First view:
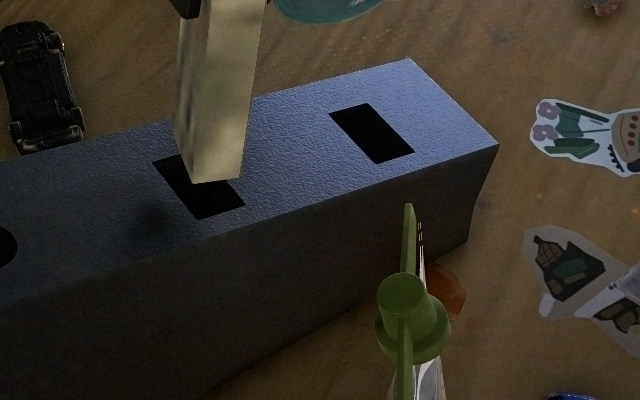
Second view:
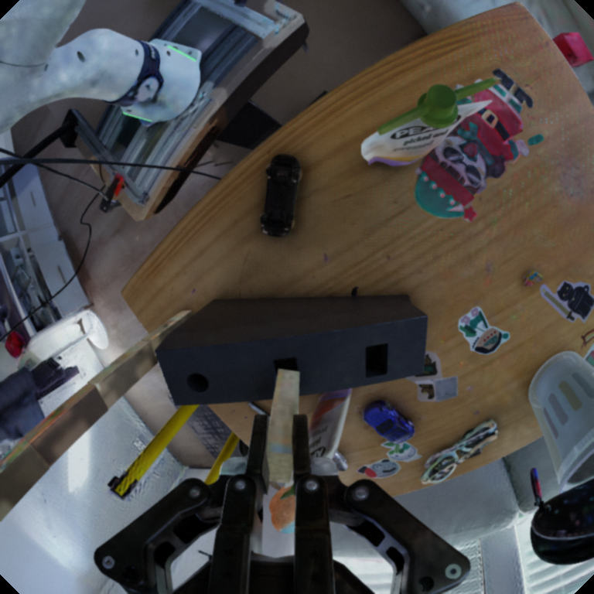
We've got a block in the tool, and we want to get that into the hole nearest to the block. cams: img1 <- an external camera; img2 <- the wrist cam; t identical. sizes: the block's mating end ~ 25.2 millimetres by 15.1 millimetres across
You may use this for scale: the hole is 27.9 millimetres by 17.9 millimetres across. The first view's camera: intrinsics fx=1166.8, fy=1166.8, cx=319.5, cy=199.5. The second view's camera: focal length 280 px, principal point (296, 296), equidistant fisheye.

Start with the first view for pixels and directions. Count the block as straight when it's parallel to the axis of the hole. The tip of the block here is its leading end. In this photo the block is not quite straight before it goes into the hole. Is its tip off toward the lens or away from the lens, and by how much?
Away from the lens, 3°
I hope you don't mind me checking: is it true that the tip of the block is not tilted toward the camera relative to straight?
Yes
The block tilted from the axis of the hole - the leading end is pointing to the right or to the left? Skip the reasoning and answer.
right
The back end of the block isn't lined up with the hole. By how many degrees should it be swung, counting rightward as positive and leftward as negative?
+4°
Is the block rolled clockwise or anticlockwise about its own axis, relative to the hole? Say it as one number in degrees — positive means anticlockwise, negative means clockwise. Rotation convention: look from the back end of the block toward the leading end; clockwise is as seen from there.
-15
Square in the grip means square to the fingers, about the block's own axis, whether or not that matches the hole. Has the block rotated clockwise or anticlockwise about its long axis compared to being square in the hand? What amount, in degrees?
clockwise, 10°
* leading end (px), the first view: (205, 153)
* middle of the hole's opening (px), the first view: (198, 183)
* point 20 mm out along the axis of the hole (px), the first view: (209, 134)
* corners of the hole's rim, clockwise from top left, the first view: (150, 161), (199, 148), (246, 205), (197, 220)
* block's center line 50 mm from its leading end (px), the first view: (219, 18)
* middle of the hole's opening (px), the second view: (286, 374)
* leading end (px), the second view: (286, 384)
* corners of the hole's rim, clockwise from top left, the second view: (271, 360), (295, 357), (300, 388), (277, 391)
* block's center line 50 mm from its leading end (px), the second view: (281, 433)
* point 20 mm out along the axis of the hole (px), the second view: (286, 390)
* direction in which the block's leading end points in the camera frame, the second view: [0.03, -0.29, 0.96]
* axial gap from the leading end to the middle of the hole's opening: 12.6 mm
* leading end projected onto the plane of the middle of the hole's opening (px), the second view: (286, 374)
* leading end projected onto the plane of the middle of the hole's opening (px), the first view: (198, 183)
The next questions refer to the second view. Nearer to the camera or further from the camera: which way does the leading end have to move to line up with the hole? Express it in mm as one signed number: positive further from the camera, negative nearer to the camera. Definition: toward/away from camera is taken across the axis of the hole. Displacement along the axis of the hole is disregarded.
-0.1
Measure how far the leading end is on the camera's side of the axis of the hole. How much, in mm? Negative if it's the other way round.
-0.1
